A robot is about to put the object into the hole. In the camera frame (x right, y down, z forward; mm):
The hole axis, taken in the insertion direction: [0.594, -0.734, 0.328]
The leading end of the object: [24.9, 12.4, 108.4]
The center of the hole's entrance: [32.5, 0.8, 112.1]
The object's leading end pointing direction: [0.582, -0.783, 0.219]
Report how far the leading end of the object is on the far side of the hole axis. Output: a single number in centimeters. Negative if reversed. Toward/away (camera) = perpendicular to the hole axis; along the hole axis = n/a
0.1
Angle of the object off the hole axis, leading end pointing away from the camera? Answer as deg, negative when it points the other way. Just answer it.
-7
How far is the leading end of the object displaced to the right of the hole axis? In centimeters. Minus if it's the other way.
0.1
